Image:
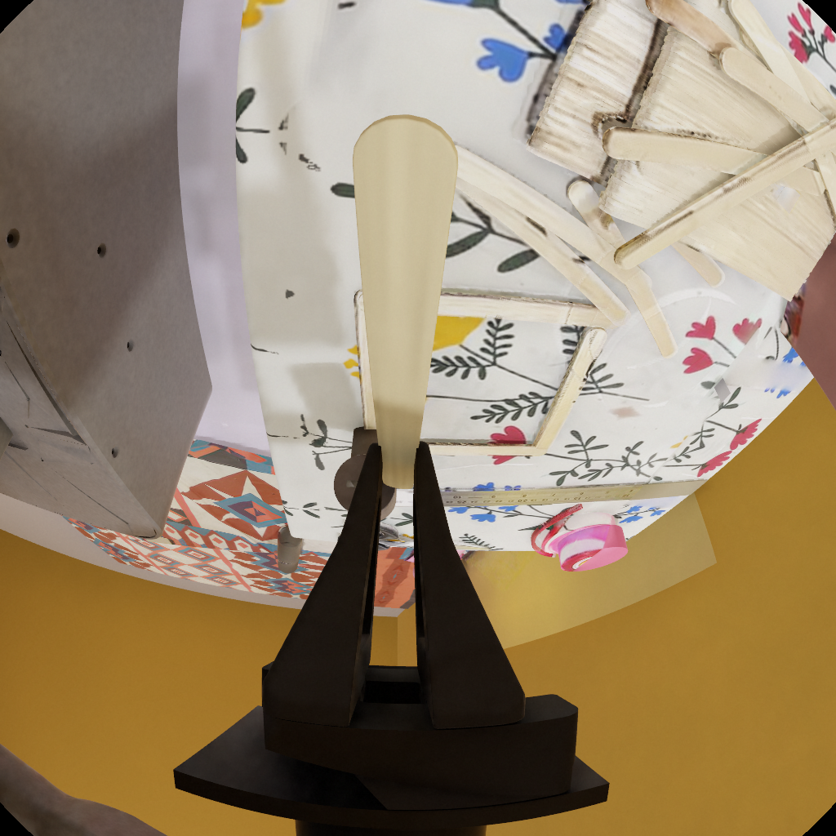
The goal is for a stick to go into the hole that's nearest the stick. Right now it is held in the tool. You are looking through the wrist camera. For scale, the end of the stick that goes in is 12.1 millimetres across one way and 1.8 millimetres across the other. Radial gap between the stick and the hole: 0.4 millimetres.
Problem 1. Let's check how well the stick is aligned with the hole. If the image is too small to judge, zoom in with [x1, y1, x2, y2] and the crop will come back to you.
[290, 400, 450, 560]
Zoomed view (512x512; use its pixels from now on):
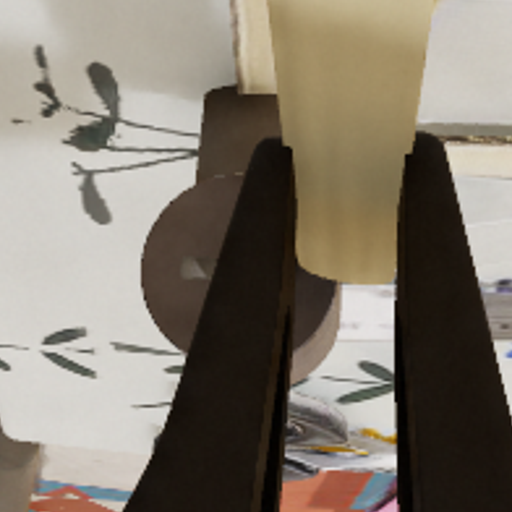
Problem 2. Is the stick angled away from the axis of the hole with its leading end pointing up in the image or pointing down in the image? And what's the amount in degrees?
7° down
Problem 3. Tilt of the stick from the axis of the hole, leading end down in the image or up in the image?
down
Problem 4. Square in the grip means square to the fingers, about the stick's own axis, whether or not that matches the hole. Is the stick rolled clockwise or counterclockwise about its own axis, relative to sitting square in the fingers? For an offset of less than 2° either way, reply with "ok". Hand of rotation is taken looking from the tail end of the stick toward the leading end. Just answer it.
clockwise
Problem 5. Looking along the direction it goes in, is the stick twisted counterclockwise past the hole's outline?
No.
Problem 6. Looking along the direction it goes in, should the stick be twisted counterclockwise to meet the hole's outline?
Yes.
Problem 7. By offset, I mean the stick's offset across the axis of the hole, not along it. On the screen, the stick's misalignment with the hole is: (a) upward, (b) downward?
(b) downward
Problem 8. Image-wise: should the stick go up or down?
Up
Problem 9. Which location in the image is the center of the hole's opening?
(238, 270)
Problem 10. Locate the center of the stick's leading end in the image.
(346, 276)
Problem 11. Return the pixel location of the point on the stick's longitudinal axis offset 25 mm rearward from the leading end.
(346, 215)
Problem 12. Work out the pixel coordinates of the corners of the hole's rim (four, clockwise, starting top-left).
(192, 258), (285, 263), (284, 281), (191, 276)
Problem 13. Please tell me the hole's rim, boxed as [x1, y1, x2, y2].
[191, 258, 285, 281]
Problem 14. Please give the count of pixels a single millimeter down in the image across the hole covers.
7.2
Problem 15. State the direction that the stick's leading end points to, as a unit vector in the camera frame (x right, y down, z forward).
[-0.05, 0.43, 0.90]
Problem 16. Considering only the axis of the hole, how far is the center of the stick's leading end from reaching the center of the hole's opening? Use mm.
Hard to tell when looking along the axis: probably 8 to 26 mm. A side view would help.
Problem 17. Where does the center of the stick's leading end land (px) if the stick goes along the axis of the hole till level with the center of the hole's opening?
(346, 289)
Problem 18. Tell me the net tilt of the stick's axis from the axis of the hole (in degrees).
7
